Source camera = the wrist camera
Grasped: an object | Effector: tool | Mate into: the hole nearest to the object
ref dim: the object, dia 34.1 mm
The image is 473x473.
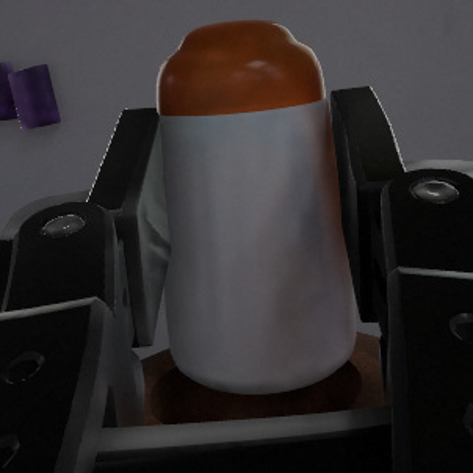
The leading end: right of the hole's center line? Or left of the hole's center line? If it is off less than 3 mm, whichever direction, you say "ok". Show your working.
Leading end at [263, 355], hole at [254, 384]
Gap along the axis ≈ 3.3 mm
Pushed straight in, it lands at [265, 372]
Its miss has a component of 12.8 px right
Scale that way ≈ 5.48 px/mm
Offset = 12.8 / 5.48 = 2.3 mm
Final answer: ok
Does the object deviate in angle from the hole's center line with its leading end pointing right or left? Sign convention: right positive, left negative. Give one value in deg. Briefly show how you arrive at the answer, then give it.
Leading end at [263, 355]
50 mm back along its center line: [239, 84]
If it were straight, that would be at [233, 84]
The difference has a component of 5.1 px right
At about 5.83 px/mm, that's 5.1 / 5.83 = 0.9 mm
Its upper end leans asin(0.9 / 50) = 1° that way, so its leading end points left
Final answer: -1
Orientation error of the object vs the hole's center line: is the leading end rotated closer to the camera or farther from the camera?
farther
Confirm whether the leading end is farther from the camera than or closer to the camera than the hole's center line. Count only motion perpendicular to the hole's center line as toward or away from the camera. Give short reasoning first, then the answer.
Leading end at [263, 355], hole at [254, 384]
Gap along the axis ≈ 3.3 mm
Pushed straight in, it lands at [265, 372]
Its miss has a component of 10.9 px farther from the camera
Scale that way ≈ 2.38 px/mm
Offset = 10.9 / 2.38 = 4.6 mm
Final answer: farther
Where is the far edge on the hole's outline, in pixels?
[250, 344]
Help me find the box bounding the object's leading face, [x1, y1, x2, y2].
[178, 321, 351, 400]
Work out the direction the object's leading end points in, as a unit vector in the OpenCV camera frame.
[0.10, 0.97, 0.21]
